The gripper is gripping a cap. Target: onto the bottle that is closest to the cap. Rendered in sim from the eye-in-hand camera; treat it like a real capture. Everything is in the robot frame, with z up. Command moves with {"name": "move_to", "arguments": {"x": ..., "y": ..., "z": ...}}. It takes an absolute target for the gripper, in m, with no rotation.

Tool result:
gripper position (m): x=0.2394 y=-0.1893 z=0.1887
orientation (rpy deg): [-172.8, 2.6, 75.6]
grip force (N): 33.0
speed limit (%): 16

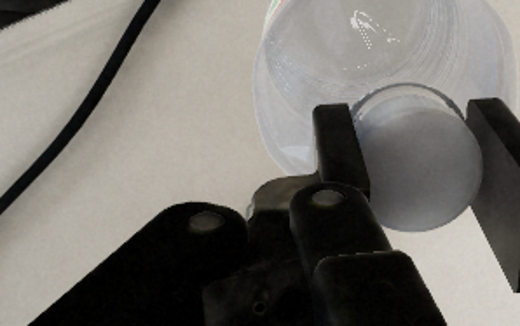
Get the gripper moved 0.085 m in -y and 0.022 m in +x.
{"name": "move_to", "arguments": {"x": 0.2614, "y": -0.2743, "z": 0.1887}}
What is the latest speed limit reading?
16%
